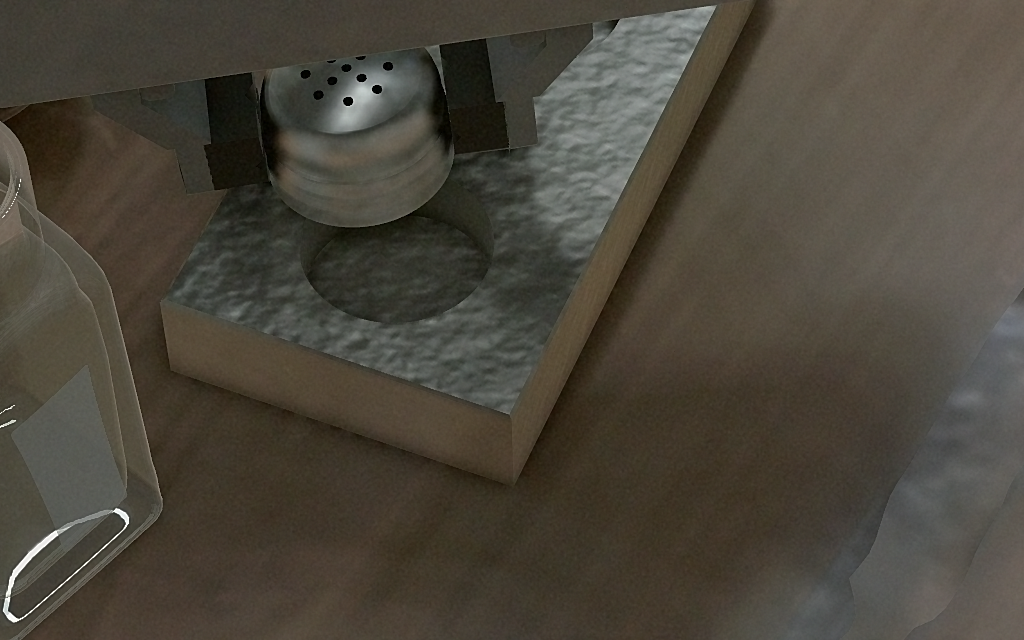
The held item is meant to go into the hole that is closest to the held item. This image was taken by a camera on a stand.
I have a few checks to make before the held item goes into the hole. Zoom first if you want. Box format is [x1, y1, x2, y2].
[150, 0, 690, 540]
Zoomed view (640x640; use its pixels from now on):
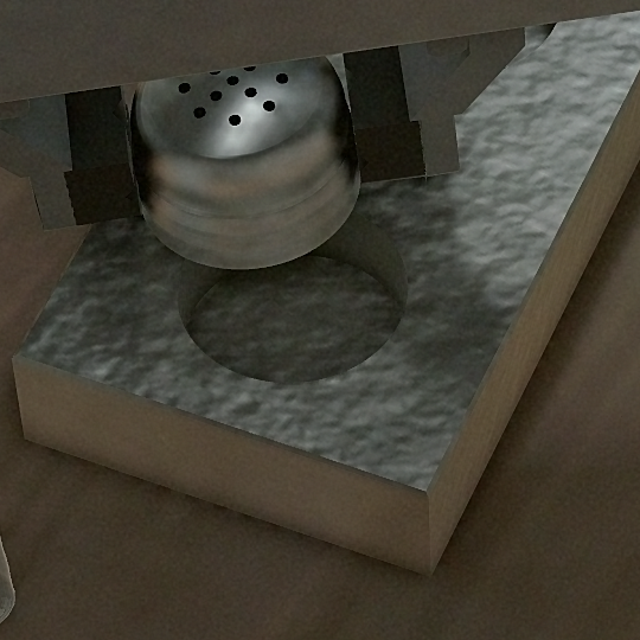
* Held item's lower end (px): x=249, y=183
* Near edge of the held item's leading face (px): x=255, y=268
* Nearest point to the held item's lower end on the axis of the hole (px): x=291, y=280
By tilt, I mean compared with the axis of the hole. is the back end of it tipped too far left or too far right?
left
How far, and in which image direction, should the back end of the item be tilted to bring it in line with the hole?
3° to the right
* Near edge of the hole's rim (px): x=299, y=382
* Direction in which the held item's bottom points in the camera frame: [0.08, 0.62, 0.78]
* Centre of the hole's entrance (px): x=292, y=289
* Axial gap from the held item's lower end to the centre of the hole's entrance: 2.2 mm
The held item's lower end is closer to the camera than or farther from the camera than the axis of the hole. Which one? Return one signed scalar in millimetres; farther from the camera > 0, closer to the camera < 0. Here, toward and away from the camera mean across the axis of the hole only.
18.4
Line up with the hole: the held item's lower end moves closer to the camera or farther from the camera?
Closer
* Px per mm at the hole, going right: 6.9
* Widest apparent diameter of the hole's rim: 231 px
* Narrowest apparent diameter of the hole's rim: 183 px
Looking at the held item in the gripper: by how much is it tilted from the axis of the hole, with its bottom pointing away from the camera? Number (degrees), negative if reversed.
-2
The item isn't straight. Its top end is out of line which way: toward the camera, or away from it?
away
